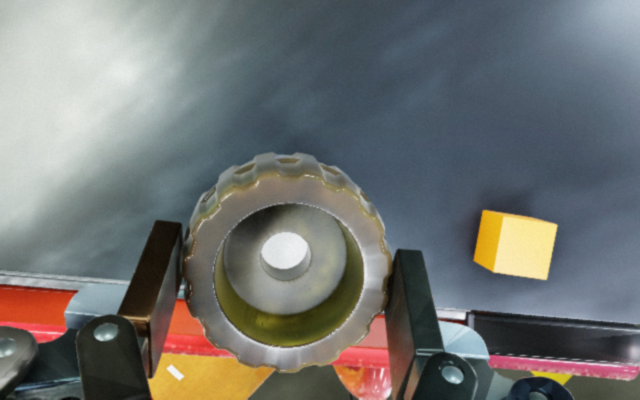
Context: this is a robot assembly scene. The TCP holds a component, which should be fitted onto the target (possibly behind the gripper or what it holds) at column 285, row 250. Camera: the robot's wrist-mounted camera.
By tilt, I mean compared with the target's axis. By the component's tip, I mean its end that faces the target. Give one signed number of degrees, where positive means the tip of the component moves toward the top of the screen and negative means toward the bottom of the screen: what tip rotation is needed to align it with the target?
-4

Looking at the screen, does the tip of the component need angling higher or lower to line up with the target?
Lower

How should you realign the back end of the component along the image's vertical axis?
Tilt it up

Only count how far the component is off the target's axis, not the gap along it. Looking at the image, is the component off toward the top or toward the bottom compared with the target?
It's off toward the top of the image.

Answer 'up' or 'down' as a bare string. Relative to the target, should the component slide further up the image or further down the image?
down

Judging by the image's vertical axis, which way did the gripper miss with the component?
Up

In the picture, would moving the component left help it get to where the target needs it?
No

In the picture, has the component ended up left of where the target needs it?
Yes
